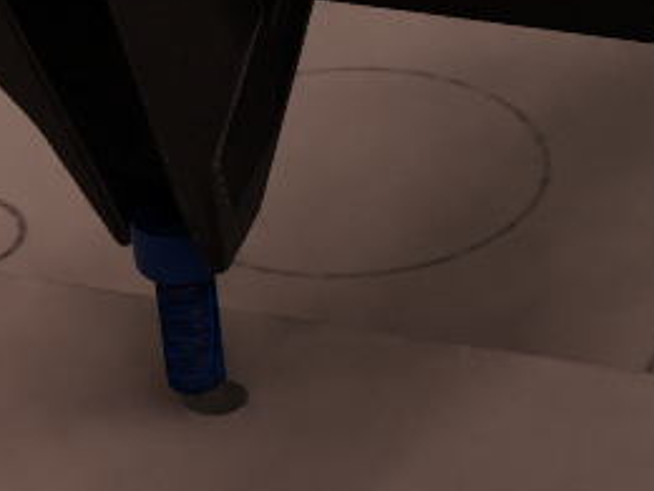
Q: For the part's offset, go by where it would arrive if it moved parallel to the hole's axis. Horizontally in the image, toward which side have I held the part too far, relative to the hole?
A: The left.
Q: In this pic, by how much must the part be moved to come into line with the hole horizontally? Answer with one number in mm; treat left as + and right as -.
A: -2.4 mm
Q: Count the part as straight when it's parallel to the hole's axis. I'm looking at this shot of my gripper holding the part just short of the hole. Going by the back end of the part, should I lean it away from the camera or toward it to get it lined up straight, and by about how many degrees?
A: Away from the camera, 4°
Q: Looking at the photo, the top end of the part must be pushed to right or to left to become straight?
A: right
